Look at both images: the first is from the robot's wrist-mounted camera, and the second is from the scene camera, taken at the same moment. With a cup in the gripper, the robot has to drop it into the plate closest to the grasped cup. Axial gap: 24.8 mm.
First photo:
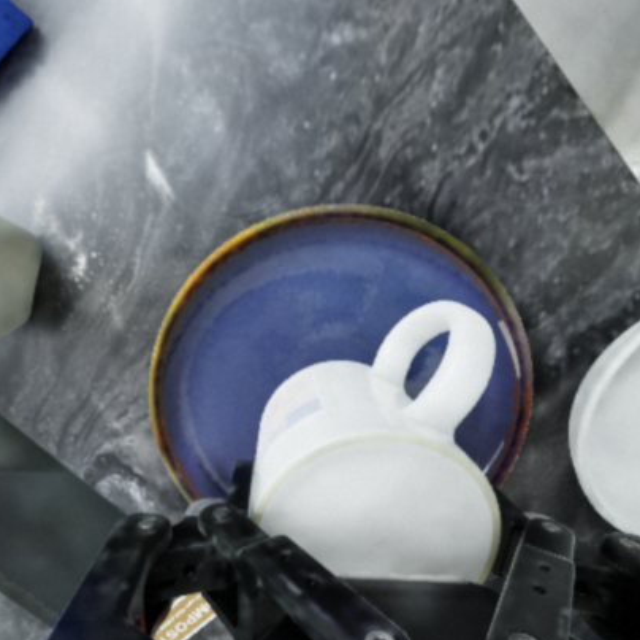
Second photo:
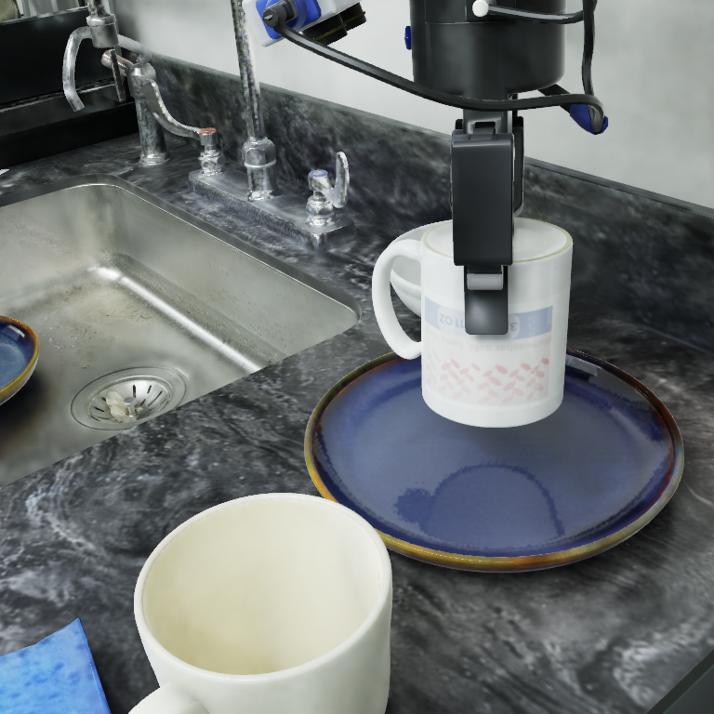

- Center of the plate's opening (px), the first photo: (332, 418)
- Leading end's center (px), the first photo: (336, 436)
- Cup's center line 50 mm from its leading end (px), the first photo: (351, 481)
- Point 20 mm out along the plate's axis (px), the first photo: (333, 430)
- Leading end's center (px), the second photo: (491, 393)
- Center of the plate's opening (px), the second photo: (488, 429)
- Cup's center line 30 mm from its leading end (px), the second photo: (492, 347)
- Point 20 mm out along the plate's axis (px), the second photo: (489, 401)
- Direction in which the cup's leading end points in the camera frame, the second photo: [0.04, 0.90, 0.43]
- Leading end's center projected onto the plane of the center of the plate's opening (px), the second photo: (491, 428)
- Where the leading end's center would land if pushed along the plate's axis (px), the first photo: (334, 420)
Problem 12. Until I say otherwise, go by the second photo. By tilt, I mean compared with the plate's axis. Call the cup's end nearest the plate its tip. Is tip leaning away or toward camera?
toward
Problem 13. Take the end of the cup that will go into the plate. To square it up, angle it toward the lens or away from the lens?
Away from the lens
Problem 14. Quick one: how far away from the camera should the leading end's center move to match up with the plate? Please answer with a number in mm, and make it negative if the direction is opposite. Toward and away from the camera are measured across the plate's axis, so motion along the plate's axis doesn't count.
-1.3
